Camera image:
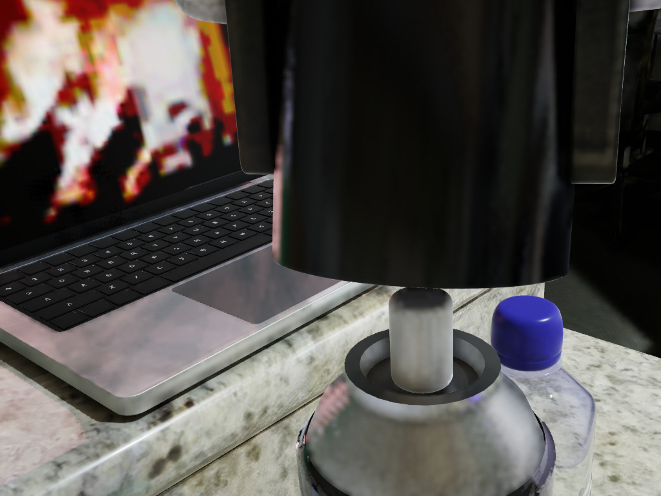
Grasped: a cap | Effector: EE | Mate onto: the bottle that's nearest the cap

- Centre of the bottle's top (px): [420, 296]
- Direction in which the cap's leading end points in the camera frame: [-0.03, 0.99, 0.15]
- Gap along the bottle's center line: 9 mm
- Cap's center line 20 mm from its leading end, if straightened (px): [415, 150]
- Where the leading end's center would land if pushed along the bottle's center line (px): [418, 305]

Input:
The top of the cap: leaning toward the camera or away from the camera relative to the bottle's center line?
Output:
Away

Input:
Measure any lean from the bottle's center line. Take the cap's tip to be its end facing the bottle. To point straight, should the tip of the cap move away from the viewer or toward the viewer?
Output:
away

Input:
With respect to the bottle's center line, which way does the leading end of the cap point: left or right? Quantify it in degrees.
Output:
3 degrees left

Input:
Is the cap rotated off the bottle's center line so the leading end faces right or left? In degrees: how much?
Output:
3 degrees left

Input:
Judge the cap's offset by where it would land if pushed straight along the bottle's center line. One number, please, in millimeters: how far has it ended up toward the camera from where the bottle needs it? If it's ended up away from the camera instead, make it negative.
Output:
+4 mm

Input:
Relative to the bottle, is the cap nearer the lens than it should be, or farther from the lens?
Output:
Nearer
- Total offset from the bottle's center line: 4 mm
